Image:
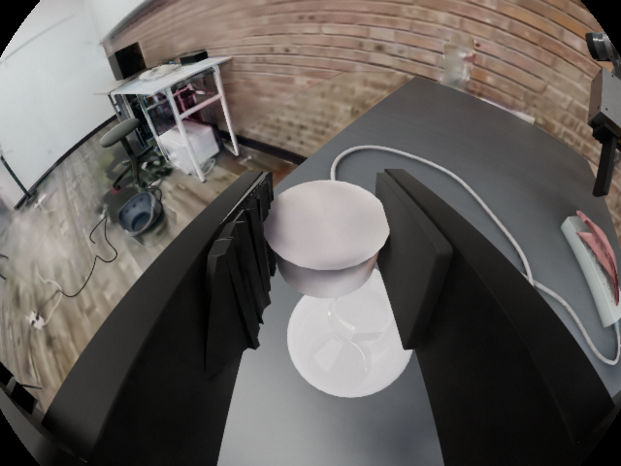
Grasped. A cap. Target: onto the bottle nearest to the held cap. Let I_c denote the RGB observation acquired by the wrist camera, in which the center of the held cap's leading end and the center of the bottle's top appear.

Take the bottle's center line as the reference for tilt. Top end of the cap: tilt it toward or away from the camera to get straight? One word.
toward
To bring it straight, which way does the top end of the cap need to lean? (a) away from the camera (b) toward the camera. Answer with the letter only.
b
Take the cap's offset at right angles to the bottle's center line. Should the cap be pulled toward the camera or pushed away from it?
pulled
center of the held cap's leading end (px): (326, 254)
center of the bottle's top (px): (365, 299)
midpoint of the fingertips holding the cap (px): (324, 211)
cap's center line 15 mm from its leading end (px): (326, 220)
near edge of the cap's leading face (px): (315, 298)
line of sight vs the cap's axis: 38 degrees
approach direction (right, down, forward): [0.06, 0.60, 0.79]
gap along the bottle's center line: 15.0 mm
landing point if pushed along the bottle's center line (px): (326, 276)
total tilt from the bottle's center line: 6 degrees
